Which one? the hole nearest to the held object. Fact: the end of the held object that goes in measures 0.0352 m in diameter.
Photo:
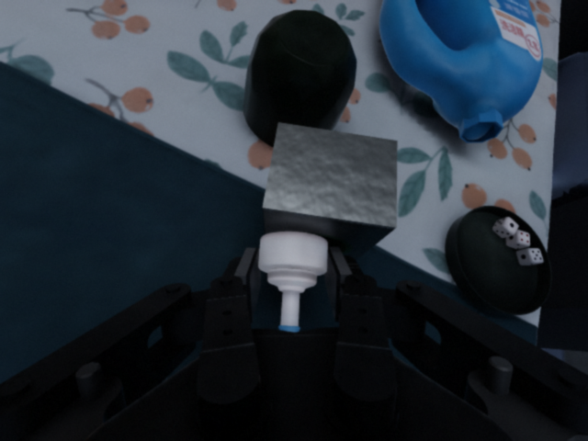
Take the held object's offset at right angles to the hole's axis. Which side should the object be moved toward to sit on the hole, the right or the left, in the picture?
right
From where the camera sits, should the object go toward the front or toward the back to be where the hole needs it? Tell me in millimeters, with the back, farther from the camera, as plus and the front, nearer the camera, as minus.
+9 mm
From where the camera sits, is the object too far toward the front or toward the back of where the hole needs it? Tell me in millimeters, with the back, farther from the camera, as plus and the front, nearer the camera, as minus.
-9 mm
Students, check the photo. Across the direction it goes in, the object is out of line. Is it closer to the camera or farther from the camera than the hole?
Closer
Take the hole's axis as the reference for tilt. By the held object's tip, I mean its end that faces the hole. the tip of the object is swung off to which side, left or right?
left
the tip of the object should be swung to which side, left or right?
right
